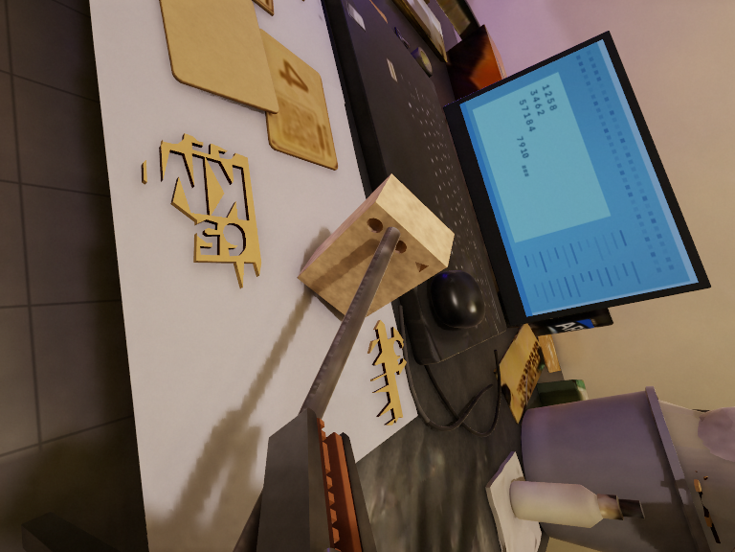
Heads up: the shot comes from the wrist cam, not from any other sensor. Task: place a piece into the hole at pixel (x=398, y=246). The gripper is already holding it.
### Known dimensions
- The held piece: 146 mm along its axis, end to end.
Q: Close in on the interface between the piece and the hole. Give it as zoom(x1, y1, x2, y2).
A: zoom(330, 200, 430, 300)
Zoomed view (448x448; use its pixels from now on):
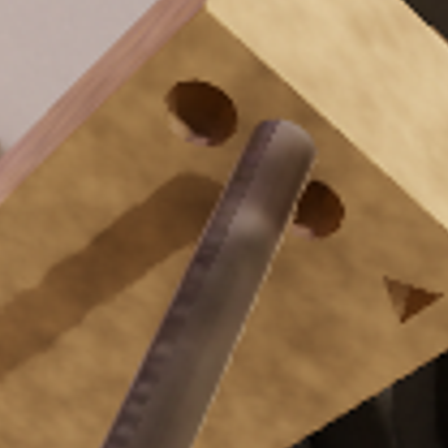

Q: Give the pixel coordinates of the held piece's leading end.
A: [283, 146]

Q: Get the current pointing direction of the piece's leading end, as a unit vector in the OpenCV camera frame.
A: [0.34, -0.73, 0.60]

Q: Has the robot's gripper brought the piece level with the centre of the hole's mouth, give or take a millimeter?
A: no

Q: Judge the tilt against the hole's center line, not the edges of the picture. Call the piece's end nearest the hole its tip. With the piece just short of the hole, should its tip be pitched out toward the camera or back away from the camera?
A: Back away from the camera

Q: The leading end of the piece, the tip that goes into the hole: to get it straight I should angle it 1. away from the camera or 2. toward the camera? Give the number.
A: 1

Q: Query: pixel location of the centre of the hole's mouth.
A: [306, 208]

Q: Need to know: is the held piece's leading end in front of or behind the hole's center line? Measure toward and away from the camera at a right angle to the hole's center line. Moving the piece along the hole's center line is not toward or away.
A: in front

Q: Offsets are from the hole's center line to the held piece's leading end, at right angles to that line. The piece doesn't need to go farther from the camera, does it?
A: Yes, it does.

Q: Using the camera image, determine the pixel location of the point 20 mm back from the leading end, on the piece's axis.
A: [226, 272]

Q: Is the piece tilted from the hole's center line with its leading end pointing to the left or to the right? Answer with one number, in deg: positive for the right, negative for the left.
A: +1

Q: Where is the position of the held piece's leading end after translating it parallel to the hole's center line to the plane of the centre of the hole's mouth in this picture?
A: [292, 126]

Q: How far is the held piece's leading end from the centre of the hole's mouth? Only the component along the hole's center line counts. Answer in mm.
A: 4.2 mm

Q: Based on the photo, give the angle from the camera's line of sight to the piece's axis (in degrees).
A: 45

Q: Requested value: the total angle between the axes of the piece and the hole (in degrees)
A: 8
